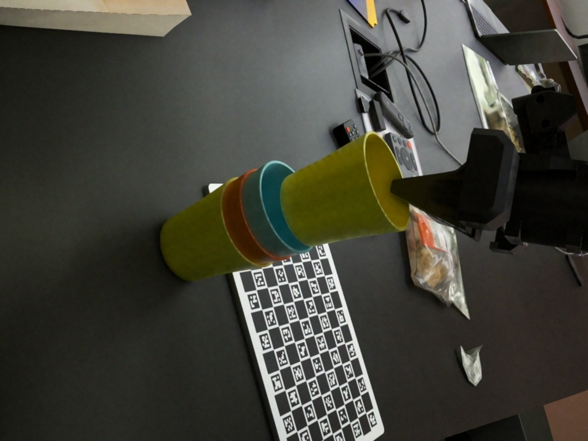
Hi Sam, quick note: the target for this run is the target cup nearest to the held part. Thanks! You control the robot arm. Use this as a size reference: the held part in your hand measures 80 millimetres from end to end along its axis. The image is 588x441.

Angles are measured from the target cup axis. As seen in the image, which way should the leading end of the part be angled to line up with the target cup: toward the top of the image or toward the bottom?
bottom
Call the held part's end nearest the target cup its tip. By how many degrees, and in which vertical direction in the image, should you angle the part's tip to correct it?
2° down
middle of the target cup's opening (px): (289, 206)
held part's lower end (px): (297, 212)
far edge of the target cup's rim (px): (310, 198)
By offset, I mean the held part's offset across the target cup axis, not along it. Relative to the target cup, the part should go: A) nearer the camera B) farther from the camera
A
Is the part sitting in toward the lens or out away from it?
out
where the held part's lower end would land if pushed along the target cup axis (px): (294, 213)
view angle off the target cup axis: 60°
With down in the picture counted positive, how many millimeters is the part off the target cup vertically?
6.5 mm
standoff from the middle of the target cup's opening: 3.2 mm
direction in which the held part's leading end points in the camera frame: [-0.85, 0.29, 0.44]
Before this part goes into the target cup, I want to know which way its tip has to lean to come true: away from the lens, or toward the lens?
Away from the lens
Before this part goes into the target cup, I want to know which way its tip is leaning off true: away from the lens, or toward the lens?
Toward the lens
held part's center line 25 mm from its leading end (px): (324, 202)
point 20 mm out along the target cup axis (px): (310, 198)
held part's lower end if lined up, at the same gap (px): (293, 205)
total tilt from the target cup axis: 4°
